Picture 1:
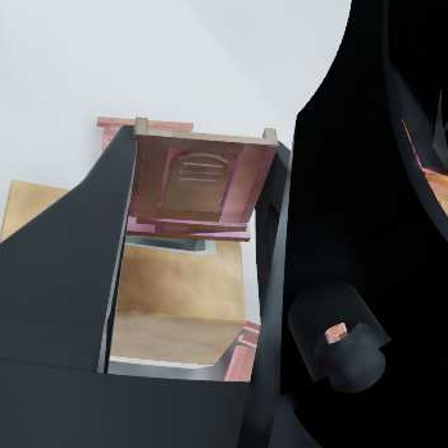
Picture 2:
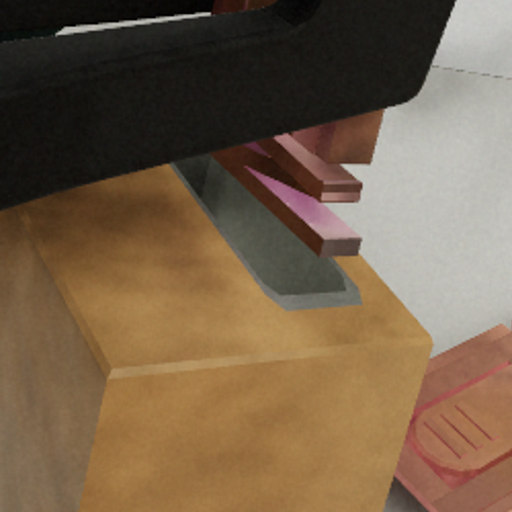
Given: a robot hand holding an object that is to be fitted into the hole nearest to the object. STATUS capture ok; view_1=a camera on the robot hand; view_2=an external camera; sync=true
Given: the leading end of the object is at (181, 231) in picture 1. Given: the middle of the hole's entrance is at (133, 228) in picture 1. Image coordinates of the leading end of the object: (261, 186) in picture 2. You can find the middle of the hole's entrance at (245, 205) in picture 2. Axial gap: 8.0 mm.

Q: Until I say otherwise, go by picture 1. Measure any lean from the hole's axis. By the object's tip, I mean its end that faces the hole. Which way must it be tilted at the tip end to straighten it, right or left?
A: left
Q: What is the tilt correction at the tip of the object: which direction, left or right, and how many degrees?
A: Left, 5°
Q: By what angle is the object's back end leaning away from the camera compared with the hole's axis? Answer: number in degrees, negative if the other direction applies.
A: 0
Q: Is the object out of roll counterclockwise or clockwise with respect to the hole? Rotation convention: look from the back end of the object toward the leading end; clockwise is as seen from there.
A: counterclockwise
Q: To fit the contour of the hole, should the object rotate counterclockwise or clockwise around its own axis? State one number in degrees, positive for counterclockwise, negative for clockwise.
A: -2
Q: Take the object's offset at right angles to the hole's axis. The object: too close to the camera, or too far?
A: Too close
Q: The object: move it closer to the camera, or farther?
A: Farther
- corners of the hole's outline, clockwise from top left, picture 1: (63, 202), (204, 223), (205, 252), (58, 231)
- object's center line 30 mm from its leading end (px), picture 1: (202, 151)
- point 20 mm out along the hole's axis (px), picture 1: (148, 182)
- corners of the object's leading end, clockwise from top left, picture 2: (179, 126), (214, 127), (357, 255), (318, 257)
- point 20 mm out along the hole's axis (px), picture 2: (286, 39)
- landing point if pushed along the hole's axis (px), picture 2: (244, 255)
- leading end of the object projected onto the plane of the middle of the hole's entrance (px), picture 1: (174, 248)
